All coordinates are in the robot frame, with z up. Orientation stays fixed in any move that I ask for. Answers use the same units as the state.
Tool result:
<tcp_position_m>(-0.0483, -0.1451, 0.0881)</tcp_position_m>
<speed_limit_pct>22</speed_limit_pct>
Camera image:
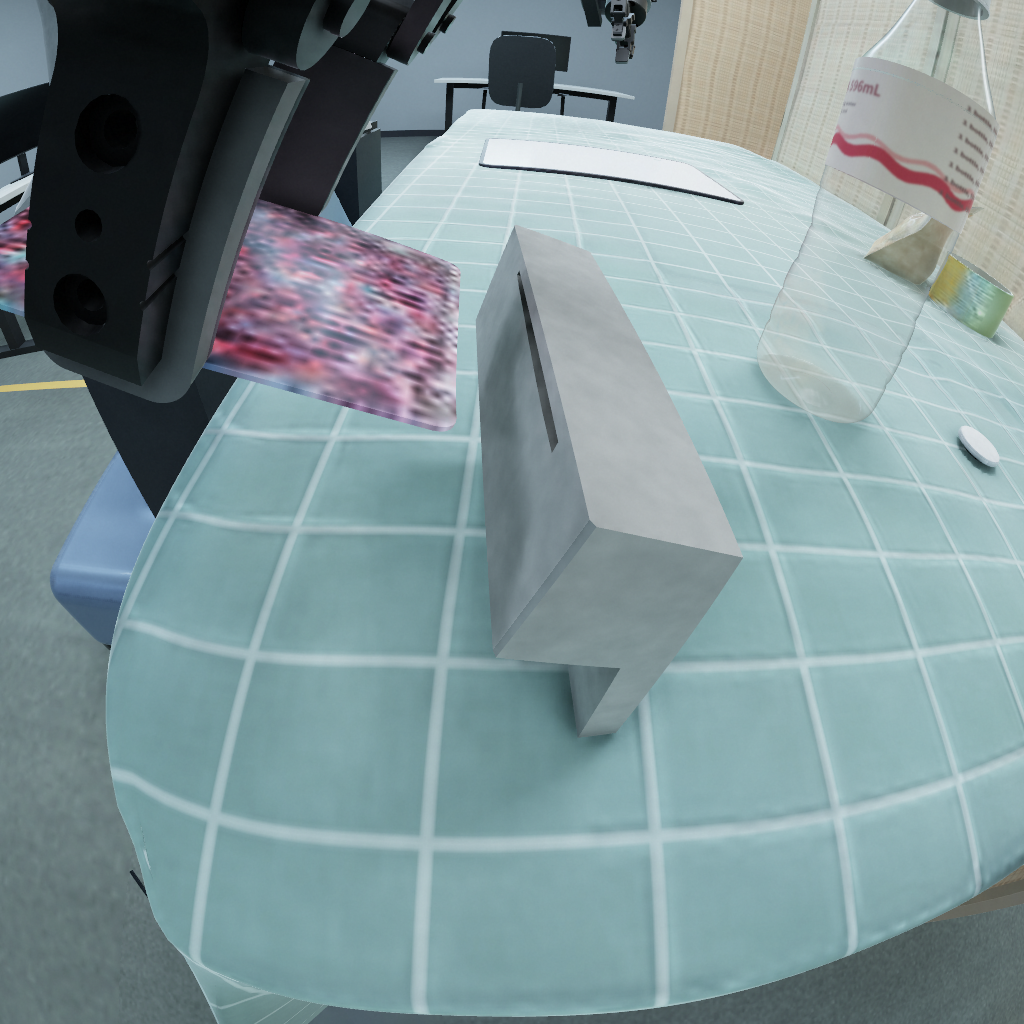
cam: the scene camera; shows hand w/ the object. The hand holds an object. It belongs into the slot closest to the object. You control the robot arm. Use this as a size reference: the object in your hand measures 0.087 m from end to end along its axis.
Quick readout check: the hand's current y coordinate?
-0.1451 m
